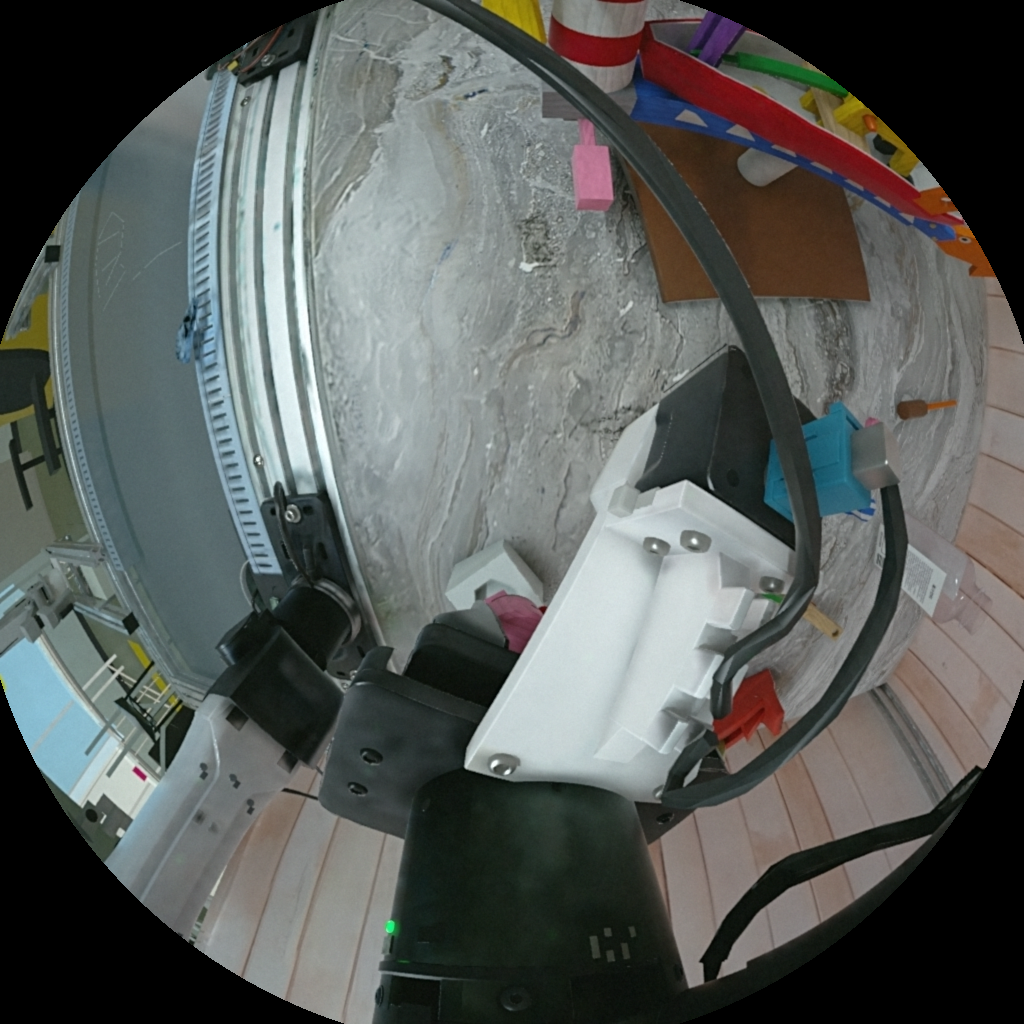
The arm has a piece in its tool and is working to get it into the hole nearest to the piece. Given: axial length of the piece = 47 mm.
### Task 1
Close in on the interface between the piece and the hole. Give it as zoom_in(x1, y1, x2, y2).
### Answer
zoom_in(430, 540, 560, 670)
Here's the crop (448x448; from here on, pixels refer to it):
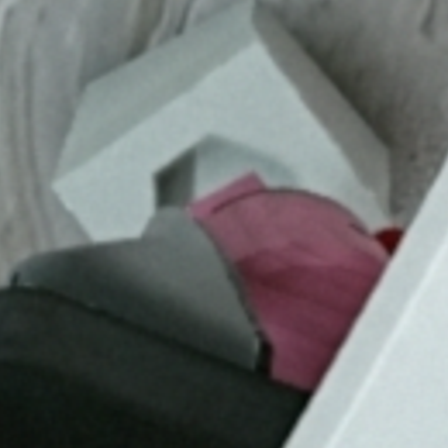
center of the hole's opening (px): (233, 222)
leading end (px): (265, 263)
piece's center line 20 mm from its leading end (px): (280, 304)
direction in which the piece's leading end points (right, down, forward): [-0.13, -0.02, 0.99]
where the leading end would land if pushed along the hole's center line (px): (248, 204)
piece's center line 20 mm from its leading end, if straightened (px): (276, 306)
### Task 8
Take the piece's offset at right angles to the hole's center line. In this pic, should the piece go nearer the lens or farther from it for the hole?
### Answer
Farther
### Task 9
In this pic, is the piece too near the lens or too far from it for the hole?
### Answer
Too near
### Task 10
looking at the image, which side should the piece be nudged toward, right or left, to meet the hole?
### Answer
left
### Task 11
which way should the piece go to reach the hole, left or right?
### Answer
left
